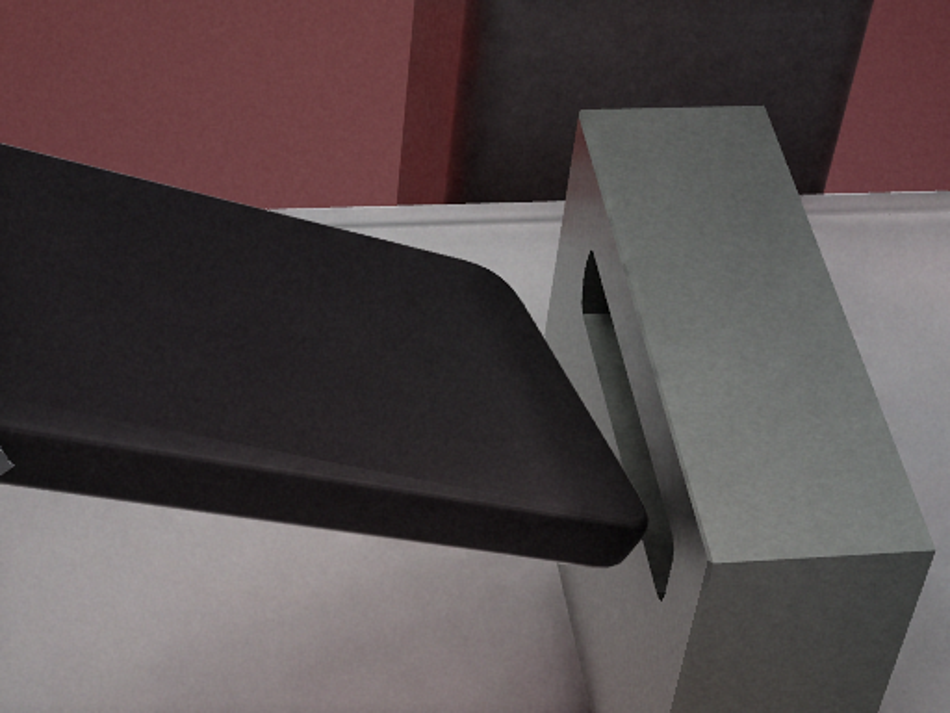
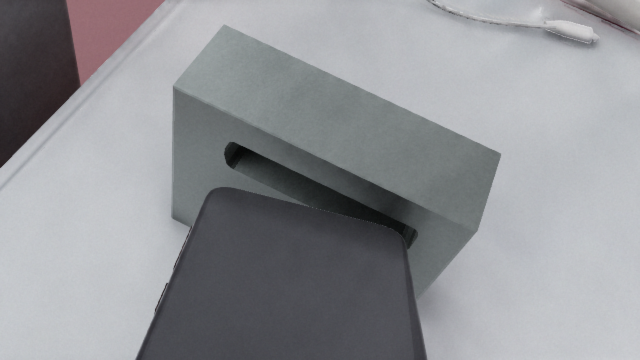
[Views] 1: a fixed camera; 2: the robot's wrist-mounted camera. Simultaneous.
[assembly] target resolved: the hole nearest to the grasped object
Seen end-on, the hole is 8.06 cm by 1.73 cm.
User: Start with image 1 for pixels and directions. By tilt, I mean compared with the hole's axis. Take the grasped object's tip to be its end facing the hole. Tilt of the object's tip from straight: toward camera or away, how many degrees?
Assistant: Away, 31°
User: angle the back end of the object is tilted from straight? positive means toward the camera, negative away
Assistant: +31°
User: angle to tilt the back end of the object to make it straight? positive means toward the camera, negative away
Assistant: -31°
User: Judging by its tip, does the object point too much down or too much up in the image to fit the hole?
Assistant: down
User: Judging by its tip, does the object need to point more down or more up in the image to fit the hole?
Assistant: up
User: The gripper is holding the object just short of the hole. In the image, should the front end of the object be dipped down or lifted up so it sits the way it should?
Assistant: up
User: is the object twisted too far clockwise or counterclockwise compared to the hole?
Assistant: counterclockwise
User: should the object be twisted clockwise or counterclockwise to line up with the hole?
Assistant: clockwise
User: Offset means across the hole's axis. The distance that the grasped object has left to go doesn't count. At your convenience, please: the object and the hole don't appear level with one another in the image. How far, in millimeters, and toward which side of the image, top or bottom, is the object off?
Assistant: Toward the top, 0.8 mm
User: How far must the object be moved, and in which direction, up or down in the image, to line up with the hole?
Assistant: 0.8 mm down
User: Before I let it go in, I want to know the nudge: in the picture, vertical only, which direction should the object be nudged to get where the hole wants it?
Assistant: Down
